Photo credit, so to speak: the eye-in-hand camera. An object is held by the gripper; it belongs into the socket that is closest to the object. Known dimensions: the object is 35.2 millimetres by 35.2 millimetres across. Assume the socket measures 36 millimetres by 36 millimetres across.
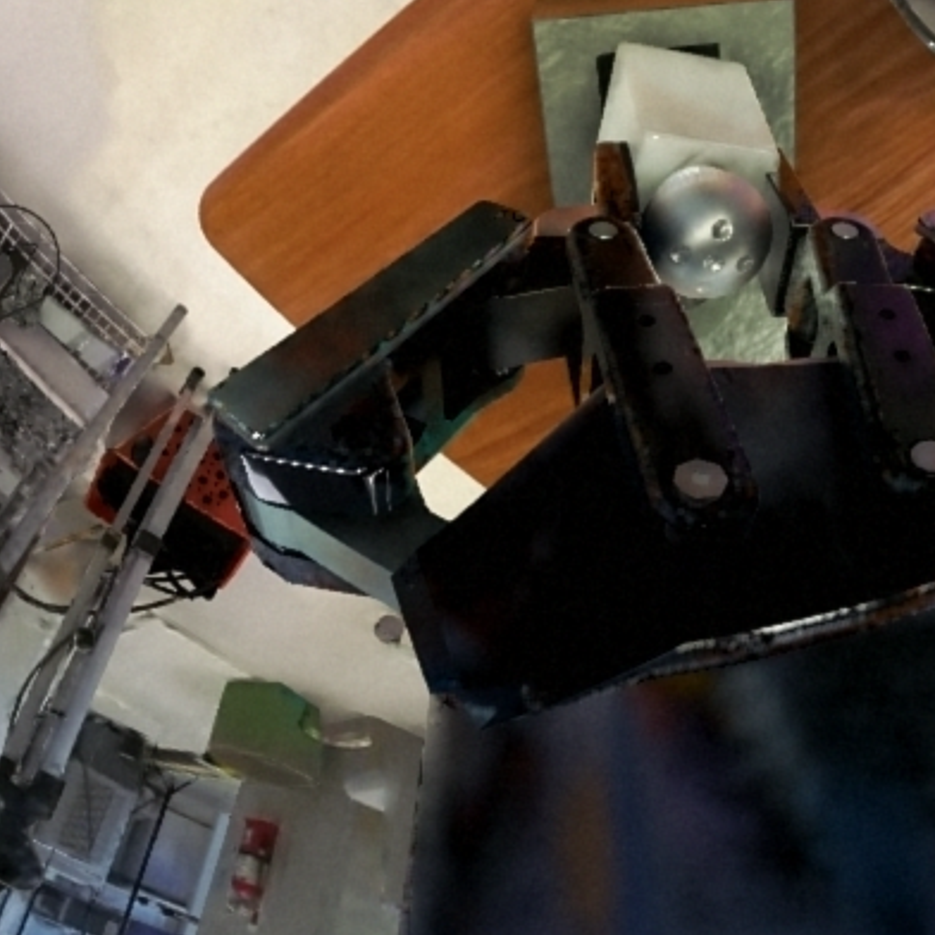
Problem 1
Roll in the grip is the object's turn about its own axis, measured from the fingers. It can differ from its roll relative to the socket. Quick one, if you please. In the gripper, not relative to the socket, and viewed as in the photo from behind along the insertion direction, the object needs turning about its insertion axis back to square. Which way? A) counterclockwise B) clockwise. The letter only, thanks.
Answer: A

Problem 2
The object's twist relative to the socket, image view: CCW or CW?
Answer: CW

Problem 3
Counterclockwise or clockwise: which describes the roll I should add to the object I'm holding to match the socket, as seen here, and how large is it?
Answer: Counterclockwise, 16°.

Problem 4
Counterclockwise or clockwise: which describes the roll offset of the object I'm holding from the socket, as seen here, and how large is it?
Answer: Clockwise, 16°.
